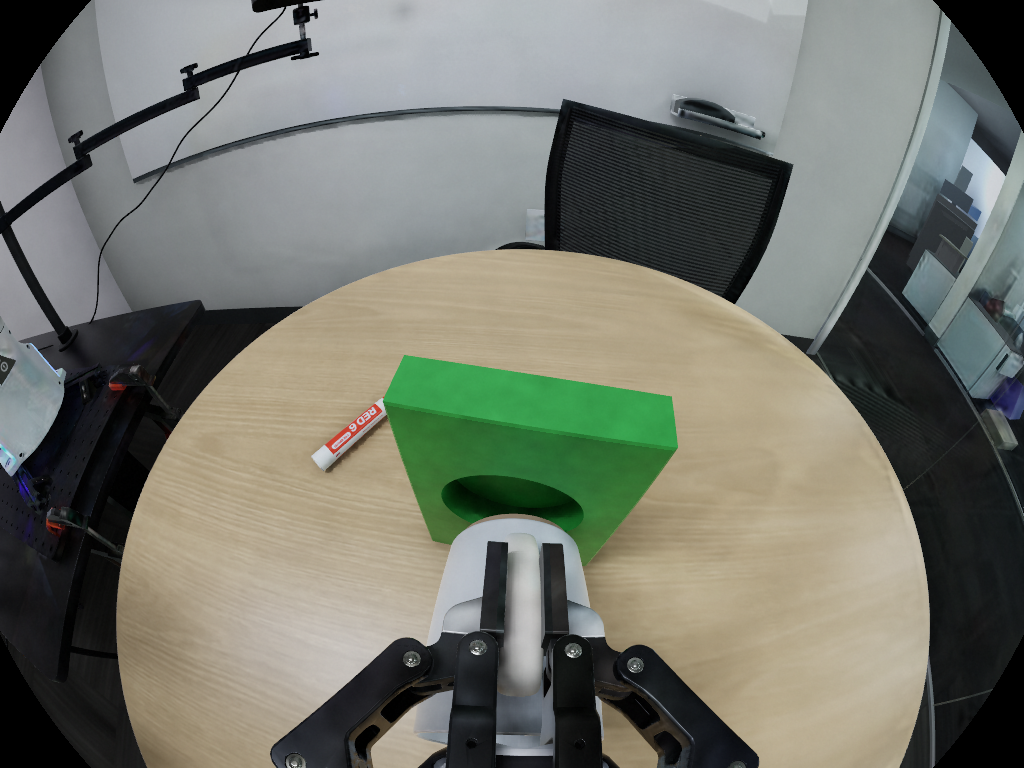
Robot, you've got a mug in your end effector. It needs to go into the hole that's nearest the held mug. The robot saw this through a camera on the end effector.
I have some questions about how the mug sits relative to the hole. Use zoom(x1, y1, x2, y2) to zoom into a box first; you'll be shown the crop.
zoom(300, 328, 740, 768)
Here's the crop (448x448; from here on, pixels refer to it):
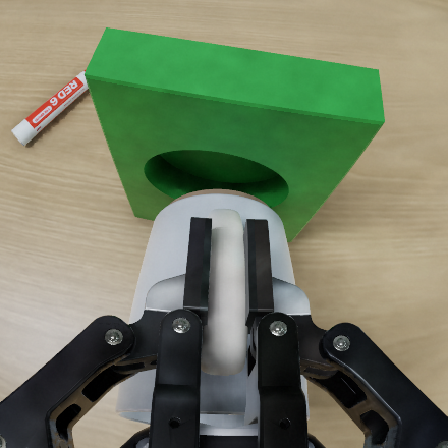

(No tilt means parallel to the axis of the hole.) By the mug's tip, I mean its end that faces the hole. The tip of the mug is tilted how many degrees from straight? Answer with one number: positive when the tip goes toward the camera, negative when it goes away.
-17°

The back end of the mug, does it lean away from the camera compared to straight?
No

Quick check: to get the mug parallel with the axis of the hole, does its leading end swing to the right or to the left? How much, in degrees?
Right, 6 deg

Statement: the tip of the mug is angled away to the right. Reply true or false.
false

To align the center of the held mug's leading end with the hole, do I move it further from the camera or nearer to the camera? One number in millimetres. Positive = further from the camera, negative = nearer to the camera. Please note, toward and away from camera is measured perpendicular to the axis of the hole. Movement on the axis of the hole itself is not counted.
-30.9

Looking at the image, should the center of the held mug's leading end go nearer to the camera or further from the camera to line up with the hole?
Nearer

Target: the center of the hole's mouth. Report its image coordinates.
(215, 185)

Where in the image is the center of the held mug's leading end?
(218, 223)

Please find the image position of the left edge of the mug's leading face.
(162, 218)

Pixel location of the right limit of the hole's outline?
(287, 196)

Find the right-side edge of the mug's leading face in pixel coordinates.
(274, 226)

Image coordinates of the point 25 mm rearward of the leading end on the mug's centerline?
(217, 257)

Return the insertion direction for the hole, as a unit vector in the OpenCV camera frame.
[0.16, -0.74, 0.66]

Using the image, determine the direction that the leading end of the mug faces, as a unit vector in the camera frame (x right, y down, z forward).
[0.03, -0.53, 0.85]

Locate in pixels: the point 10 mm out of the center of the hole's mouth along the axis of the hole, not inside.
(212, 201)

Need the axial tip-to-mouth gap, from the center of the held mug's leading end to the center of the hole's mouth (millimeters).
12.2 mm

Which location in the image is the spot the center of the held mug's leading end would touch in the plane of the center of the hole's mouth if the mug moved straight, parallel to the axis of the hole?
(221, 205)
